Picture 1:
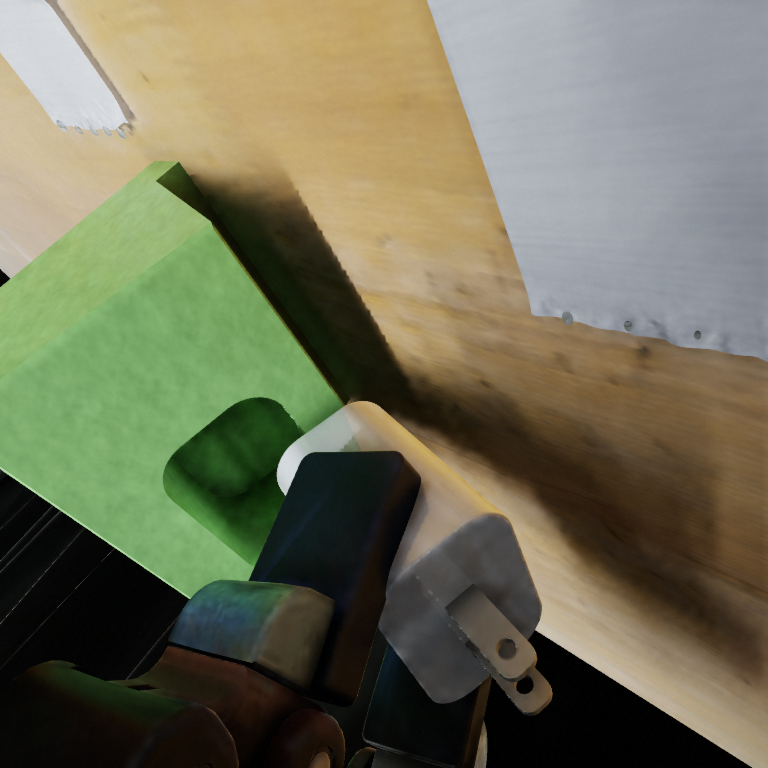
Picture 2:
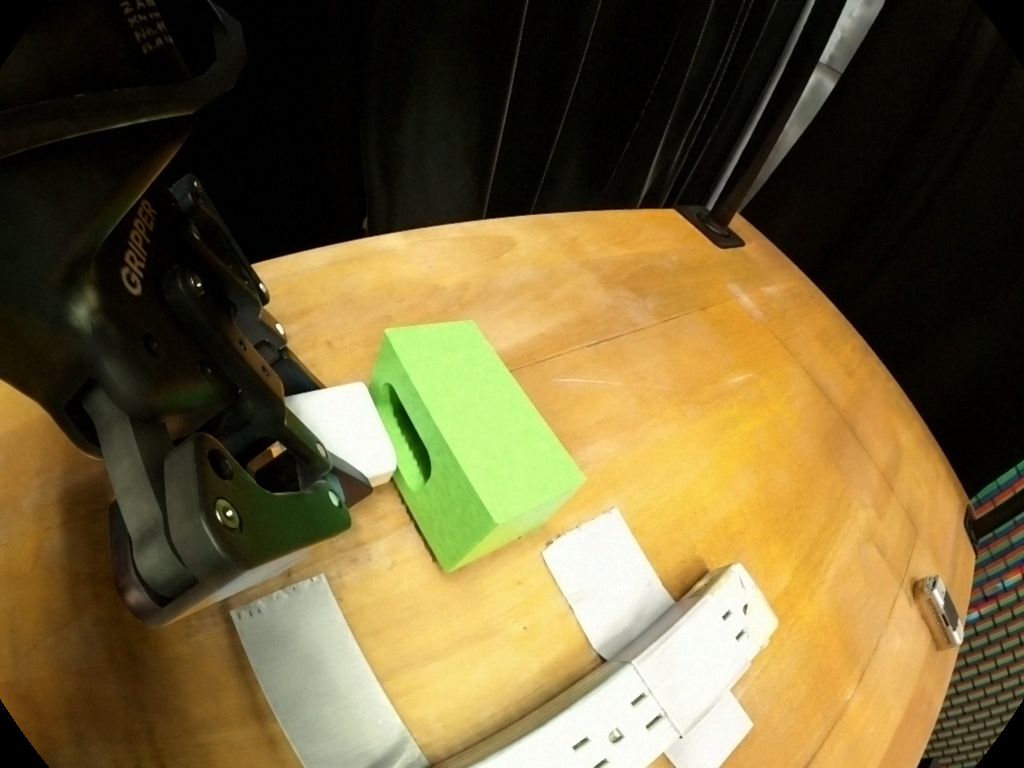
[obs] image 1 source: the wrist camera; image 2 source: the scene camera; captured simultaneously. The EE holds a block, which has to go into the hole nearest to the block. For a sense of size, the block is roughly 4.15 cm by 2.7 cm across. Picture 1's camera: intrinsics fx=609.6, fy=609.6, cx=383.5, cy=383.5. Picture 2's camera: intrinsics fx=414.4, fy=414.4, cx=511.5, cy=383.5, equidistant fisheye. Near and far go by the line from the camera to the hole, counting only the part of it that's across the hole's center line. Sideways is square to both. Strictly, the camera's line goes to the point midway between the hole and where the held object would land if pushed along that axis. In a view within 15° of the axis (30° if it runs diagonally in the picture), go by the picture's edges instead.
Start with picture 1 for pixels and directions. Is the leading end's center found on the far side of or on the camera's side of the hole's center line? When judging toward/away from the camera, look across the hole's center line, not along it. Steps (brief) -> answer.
Picture 1: leading end at (356, 486), hole at (265, 488)
Picture 2: leading end at (372, 432), hole at (400, 438)
Let g be the gap along the axis, d the offset away from picture 1's camera, and s the offset to the right in picture 1
s ≈ 15.6 mm
In picture 1 it looks 11.0 mm out along the axis: 0.65 g + 0.75 d - 0.07 s = 11.0
In picture 2 it looks -5.4 mm across the axis (down is positive): -0.91 d + 0.42 s = -5.4
Solving: g = 3.4 mm, d = 13.1 mm
So: far side

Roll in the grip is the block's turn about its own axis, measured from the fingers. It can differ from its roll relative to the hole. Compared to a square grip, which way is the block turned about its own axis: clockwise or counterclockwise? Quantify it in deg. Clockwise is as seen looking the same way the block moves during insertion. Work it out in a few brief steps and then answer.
Across its leading end, its midline runs from (306, 524) to (403, 450)
Square in the fingers, that would run from (311, 529) to (400, 445)
So it's rolled about 9° clockwise
So: clockwise, 9°

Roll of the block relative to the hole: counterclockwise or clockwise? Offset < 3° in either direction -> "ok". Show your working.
Across its leading end, its midline runs from (306, 524) to (403, 450)
Matched to the hole, that would run from (309, 527) to (401, 447)
So it's rolled about 6° clockwise
So: clockwise

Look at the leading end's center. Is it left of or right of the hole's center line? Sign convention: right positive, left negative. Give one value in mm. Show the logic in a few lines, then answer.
Leading end at (356, 486), hole at (265, 488)
Gap along the axis ≈ 3.3 mm
Pushed straight in, it lands at (349, 479)
Its miss has a component of 72.9 px right
Scale that way ≈ 4.68 px/mm
Offset = 72.9 / 4.68 = 15.6 mm
So: 15.6
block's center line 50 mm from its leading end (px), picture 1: (502, 652)
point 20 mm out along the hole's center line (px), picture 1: (303, 548)
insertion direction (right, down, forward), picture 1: [-0.51, -0.42, 0.76]
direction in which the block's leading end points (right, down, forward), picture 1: [-0.50, -0.40, 0.76]
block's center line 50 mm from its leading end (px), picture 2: (258, 462)
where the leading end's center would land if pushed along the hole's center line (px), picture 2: (379, 430)
